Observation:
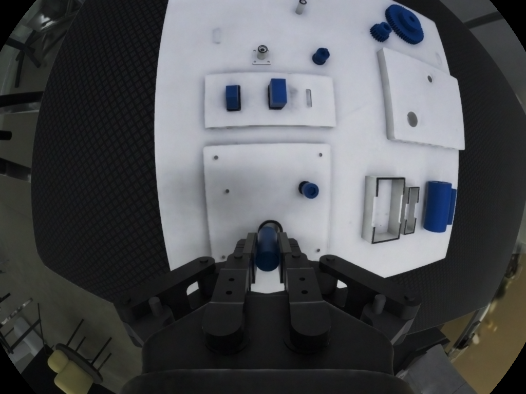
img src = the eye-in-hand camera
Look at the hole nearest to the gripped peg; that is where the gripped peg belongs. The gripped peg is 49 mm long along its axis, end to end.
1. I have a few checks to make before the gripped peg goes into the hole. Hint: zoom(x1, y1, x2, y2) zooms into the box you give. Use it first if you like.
zoom(220, 180, 320, 280)
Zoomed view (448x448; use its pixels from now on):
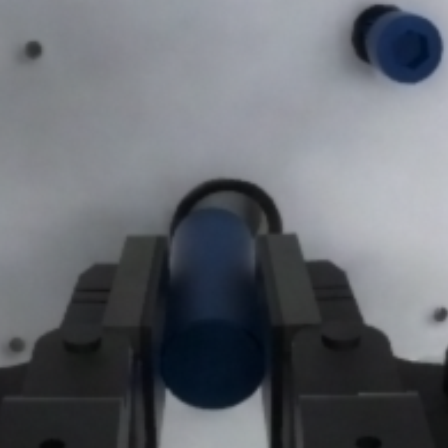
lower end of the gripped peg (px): (212, 244)
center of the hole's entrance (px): (226, 232)
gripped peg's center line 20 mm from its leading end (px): (212, 286)
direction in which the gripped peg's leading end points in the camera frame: [0.02, -0.19, 0.98]
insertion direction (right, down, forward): [-0.09, -0.17, 0.98]
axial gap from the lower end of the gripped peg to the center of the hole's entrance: 0.004 m
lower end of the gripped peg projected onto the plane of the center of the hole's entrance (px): (210, 236)

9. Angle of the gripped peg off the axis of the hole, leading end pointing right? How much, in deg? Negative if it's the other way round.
6

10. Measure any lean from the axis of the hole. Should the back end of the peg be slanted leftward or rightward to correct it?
It should be slanted rightward.

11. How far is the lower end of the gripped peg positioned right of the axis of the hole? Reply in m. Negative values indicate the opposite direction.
-0.003

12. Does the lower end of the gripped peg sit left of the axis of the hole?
yes
